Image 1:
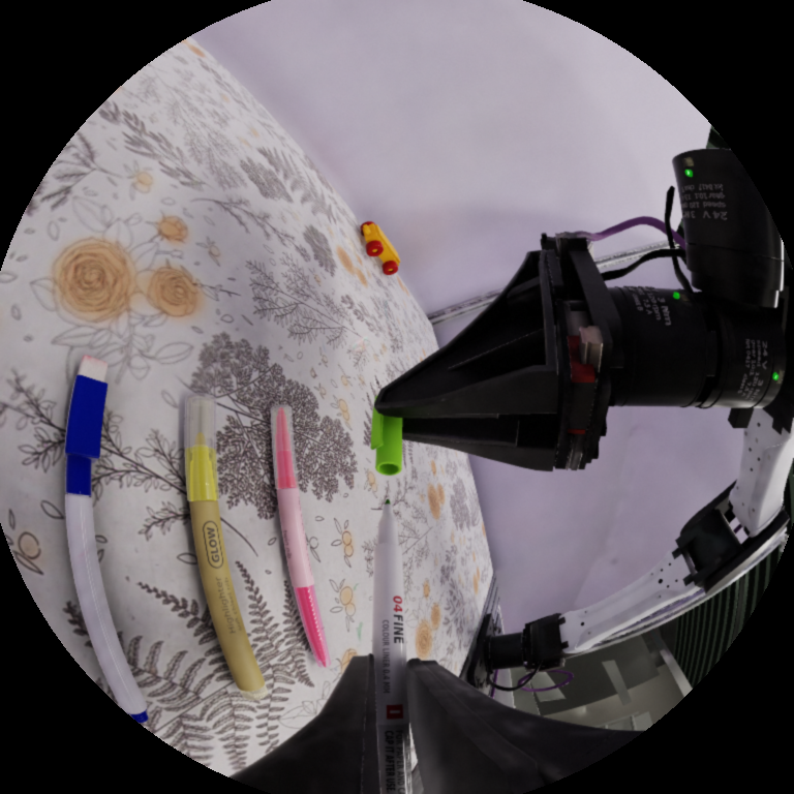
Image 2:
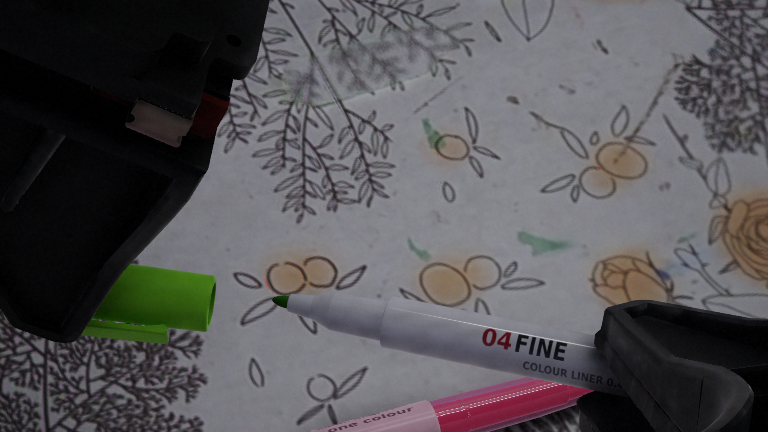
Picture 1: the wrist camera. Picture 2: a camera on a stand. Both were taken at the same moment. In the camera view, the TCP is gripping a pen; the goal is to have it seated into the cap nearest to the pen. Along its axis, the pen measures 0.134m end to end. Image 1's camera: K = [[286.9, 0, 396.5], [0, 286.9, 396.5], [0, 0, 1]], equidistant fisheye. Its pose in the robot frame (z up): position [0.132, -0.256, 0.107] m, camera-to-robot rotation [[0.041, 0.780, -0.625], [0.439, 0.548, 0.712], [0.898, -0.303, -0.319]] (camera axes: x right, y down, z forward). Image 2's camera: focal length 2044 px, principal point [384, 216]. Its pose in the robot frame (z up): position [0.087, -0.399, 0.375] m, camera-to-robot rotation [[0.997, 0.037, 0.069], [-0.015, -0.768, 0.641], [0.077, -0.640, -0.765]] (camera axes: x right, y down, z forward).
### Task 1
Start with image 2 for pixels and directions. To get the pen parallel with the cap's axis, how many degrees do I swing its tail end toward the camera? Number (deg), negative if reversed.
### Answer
-12

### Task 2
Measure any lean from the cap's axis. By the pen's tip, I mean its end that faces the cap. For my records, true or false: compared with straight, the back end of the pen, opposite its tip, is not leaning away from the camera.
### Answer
True

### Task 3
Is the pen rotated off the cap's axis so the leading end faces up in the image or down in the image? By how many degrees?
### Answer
4° up

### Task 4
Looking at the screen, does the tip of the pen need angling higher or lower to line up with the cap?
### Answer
Lower

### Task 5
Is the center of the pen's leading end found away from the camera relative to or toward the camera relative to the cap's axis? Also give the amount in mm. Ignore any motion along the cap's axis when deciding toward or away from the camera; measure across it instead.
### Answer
5.4 mm away

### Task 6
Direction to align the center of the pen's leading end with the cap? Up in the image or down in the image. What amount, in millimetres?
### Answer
2.5 mm down

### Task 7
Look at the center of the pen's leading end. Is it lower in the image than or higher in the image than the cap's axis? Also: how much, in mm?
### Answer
2.5 mm higher

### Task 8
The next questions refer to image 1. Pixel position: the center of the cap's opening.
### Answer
[388, 468]

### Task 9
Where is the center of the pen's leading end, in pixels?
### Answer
[387, 499]

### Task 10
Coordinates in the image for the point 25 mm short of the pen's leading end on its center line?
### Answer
[387, 552]

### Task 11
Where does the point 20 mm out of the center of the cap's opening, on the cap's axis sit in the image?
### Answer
[387, 513]

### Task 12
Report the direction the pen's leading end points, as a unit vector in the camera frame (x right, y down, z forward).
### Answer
[-0.02, -0.54, 0.84]

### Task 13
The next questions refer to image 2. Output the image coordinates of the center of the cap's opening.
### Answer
[211, 303]

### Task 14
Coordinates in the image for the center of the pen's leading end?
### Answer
[272, 299]

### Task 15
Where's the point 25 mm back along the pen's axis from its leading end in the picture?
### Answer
[393, 323]

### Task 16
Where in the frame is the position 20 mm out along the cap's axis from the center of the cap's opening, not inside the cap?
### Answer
[313, 317]

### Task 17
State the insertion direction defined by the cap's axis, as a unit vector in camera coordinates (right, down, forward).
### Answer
[-0.99, -0.13, 0.01]

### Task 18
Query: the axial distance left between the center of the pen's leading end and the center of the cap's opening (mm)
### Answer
11.4

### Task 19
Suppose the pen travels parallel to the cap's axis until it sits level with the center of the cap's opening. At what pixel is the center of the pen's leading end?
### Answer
[215, 291]

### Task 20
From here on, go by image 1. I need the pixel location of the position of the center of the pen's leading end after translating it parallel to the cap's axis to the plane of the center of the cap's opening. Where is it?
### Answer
[388, 475]

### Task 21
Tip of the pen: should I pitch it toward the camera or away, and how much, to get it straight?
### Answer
Toward, 12°
